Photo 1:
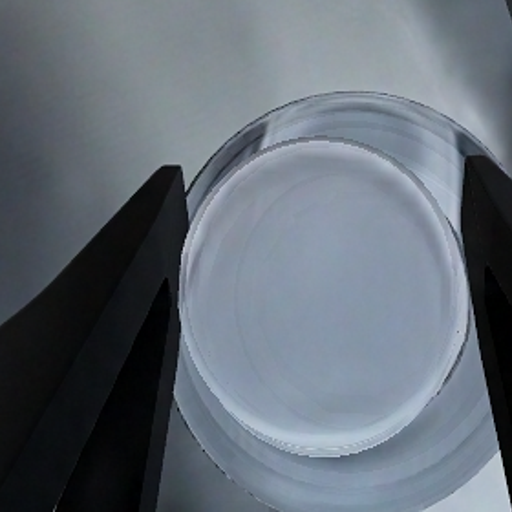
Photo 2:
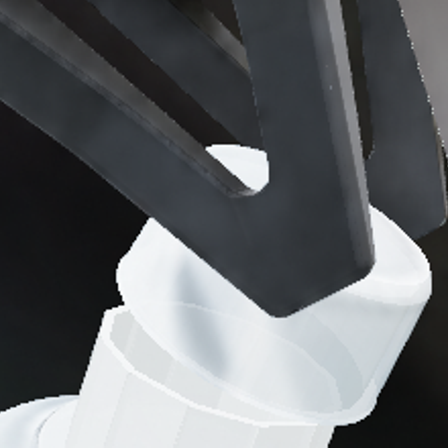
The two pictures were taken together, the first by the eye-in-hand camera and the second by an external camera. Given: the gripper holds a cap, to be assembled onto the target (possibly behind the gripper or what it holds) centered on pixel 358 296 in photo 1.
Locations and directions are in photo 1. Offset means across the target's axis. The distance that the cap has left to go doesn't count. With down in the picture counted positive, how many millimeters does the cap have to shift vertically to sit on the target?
0.6 mm
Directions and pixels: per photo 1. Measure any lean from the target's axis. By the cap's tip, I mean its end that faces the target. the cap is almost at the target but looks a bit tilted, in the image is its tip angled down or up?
its tip is angled down.
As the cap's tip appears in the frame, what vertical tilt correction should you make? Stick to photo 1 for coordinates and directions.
Tip tilted up
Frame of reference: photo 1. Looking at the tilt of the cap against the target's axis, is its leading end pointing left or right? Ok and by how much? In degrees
0°
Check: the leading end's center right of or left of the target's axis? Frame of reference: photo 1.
left
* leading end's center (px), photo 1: [325, 293]
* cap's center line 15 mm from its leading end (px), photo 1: [327, 278]
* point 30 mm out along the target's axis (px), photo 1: [370, 307]
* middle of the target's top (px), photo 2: [222, 357]
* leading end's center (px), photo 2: [249, 327]
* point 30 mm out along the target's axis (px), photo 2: [289, 163]
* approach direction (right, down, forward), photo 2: [-0.31, 0.93, 0.21]
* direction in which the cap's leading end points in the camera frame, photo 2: [-0.45, 0.85, 0.27]
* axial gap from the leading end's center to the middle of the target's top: 3.7 mm
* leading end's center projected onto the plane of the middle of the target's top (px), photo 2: [241, 350]
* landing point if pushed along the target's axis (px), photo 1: [325, 292]
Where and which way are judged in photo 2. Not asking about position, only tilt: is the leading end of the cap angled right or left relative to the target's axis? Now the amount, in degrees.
9° left
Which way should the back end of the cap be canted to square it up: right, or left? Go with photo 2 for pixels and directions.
It should be canted left.
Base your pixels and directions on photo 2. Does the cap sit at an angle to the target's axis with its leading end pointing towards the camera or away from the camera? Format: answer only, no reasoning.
away
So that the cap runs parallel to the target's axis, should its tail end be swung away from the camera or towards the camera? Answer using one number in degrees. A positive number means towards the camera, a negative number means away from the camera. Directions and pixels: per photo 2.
-3
